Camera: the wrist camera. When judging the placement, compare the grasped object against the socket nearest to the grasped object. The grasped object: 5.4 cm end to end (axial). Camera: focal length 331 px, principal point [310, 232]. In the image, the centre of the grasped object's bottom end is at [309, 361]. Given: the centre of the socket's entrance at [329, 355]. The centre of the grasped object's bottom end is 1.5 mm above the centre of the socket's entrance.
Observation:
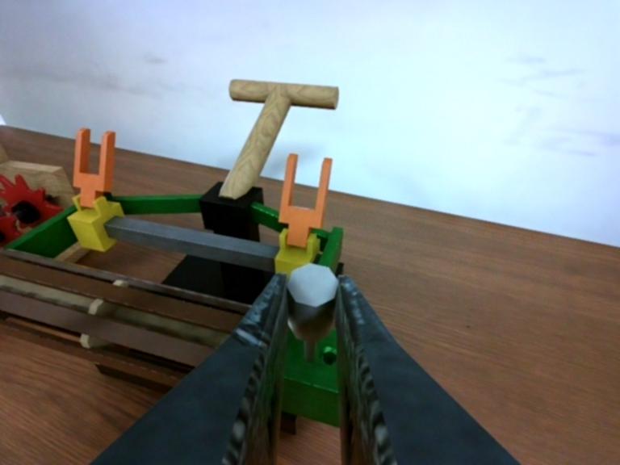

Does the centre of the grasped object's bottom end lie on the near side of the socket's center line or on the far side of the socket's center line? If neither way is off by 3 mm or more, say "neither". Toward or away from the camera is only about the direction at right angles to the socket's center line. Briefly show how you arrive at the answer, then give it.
Lower end at [309, 361], socket at [329, 355]
Gap along the axis ≈ 1.5 mm
Pushed straight in, it lands at [309, 363]
Its miss has a component of 9.1 px to the near side
Scale that way ≈ 2.2 px/mm
Offset = 9.1 / 2.2 = 4.1 mm
So: Near side
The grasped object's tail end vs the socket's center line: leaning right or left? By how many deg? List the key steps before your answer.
Lower end at [309, 361]
50 mm back along its center line: [312, 291]
If it were straight, that would be at [310, 268]
The difference has a component of 3.4 px right
At about 3.32 px/mm, that's 3.4 / 3.32 = 1.0 mm
Its tail end leans asin(1.0 / 50) = 1° that way, so its lower end points left
So: Right, 1°
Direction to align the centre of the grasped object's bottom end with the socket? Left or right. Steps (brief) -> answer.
Lower end at [309, 361], socket at [329, 355]
Gap along the axis ≈ 1.5 mm
Pushed straight in, it lands at [309, 363]
Its miss has a component of 19.2 px left
Scale that way ≈ 2.46 px/mm
Offset = 19.2 / 2.46 = 7.8 mm
So: Right
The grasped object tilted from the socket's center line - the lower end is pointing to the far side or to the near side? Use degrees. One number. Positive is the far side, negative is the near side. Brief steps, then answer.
If it were straight, the grasped object would be seen about 33° from end-on
It's seen about 22° from end-on
Its tail end leans 33 - 22 = 11° to the near side, so its lower end points to the far side
So: 11
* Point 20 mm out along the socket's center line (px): [331, 324]
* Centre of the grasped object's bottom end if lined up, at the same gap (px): [329, 353]
